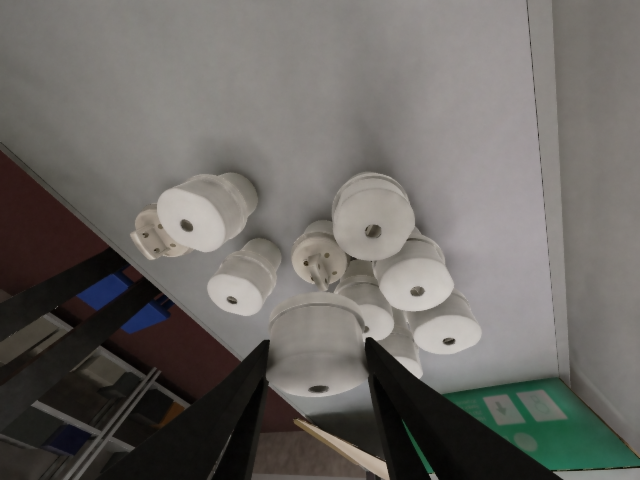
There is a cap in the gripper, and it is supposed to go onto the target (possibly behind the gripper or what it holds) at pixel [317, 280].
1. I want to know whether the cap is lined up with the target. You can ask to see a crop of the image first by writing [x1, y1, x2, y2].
[220, 220, 420, 420]
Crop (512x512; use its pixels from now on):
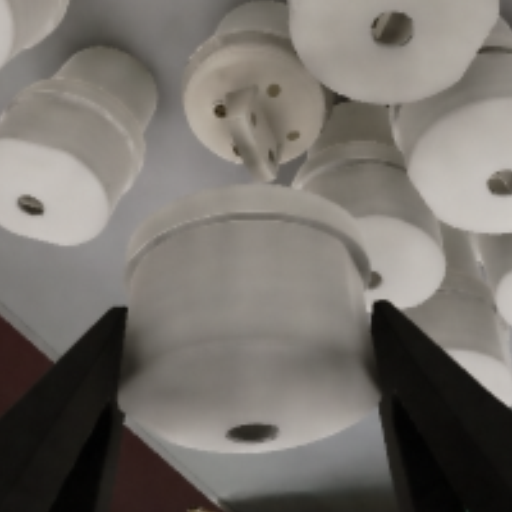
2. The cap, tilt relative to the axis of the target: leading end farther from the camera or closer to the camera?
closer
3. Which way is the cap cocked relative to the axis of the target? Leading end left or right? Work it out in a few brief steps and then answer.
Leading end at [247, 259]
30 mm back along its center line: [253, 425]
If it were straight, that would be at [220, 414]
The difference has a component of 35.9 px right
At about 6.09 px/mm, that's 35.9 / 6.09 = 5.9 mm
Its rear end leans asin(5.9 / 30) = 11° that way, so its leading end points left
So: left
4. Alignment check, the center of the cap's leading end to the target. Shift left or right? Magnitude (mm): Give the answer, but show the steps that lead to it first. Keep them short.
Leading end at [247, 259], target at [250, 155]
Gap along the axis ≈ 33.0 mm
Pushed straight on, it lands at [265, 156]
Its miss has a component of 15.2 px right
Scale that way ≈ 3.71 px/mm
Offset = 15.2 / 3.71 = 4.1 mm
So: left, 4.1 mm
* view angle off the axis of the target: 42 degrees
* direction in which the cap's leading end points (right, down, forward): [-0.05, -0.60, 0.80]
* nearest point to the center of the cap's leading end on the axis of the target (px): [228, 257]
